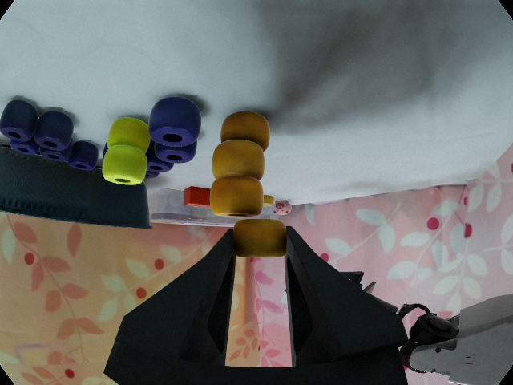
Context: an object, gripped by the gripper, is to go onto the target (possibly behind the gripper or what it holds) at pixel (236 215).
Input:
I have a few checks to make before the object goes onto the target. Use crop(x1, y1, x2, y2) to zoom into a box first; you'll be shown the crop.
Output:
crop(180, 150, 350, 320)
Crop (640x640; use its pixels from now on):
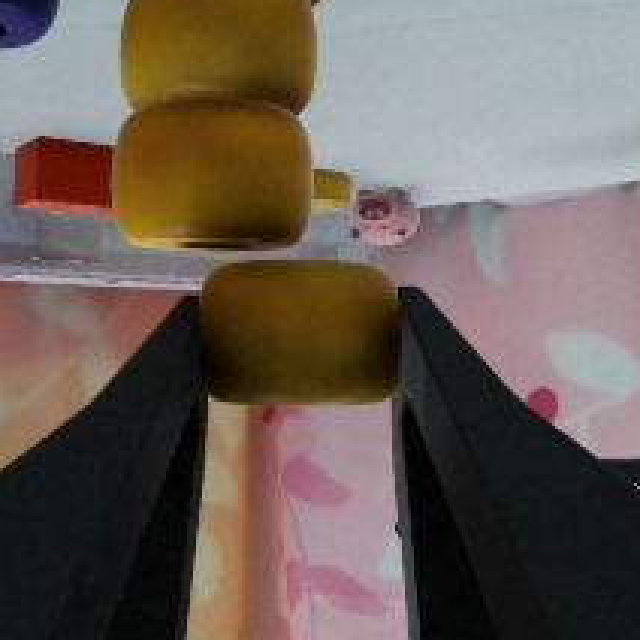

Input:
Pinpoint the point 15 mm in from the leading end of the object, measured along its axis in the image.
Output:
(300, 376)

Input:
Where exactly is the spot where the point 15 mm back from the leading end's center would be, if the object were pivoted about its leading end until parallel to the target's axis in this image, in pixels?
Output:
(301, 376)

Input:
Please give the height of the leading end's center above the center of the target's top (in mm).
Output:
3.2 mm

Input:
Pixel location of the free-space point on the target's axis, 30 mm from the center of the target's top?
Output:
(211, 458)

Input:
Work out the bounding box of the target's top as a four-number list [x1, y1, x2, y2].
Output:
[122, 237, 301, 252]

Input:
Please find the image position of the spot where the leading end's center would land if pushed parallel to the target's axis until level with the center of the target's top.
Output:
(300, 245)

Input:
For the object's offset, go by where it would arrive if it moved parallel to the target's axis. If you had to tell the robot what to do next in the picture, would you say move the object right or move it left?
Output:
I'd say move it left.

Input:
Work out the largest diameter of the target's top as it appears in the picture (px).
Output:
178 px

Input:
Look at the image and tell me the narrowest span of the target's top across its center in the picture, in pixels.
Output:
15 px

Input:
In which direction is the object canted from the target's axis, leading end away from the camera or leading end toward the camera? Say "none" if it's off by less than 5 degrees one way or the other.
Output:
none

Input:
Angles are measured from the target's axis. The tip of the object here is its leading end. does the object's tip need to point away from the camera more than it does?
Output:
no

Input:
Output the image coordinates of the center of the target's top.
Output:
(212, 245)

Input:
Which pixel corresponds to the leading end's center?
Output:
(301, 268)

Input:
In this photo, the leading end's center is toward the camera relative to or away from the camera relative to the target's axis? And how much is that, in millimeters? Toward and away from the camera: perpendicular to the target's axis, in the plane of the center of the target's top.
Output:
Unclear from this view: somewhere between 14.0 mm toward and 4.0 mm away. A closer look or another angle would help.

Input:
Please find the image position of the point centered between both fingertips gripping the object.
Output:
(299, 325)

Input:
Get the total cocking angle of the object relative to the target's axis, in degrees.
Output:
4 degrees
